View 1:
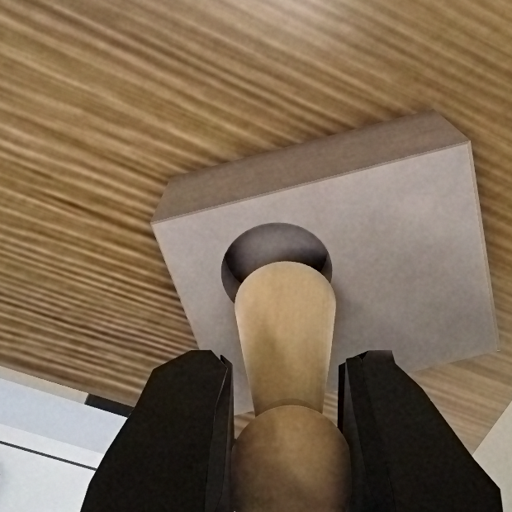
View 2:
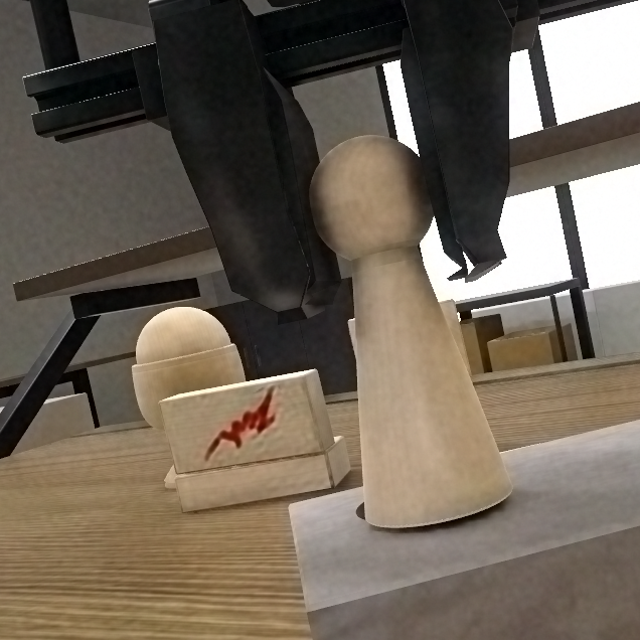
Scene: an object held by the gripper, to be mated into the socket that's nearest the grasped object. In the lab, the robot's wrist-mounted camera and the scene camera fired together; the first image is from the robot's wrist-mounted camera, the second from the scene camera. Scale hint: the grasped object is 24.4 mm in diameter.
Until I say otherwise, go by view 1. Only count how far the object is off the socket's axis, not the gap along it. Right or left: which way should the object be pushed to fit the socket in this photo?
It should be pushed to the left.
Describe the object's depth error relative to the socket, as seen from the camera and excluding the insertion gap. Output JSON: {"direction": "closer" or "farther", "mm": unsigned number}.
{"direction": "farther", "mm": 9}
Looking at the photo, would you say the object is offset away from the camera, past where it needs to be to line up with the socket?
Yes
